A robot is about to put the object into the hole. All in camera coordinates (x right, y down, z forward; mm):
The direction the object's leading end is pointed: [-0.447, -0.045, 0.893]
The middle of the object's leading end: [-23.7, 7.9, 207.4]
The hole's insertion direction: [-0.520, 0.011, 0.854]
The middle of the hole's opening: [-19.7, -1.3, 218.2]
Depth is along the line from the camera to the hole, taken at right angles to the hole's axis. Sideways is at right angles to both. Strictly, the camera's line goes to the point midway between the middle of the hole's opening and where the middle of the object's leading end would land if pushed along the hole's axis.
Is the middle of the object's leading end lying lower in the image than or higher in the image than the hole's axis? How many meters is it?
0.0095 m lower

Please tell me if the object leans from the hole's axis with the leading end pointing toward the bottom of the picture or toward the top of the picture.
Up

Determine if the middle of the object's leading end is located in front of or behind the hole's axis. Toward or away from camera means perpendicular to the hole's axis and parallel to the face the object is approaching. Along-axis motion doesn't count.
In front

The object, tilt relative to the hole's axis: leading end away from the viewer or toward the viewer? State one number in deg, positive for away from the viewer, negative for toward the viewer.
+5
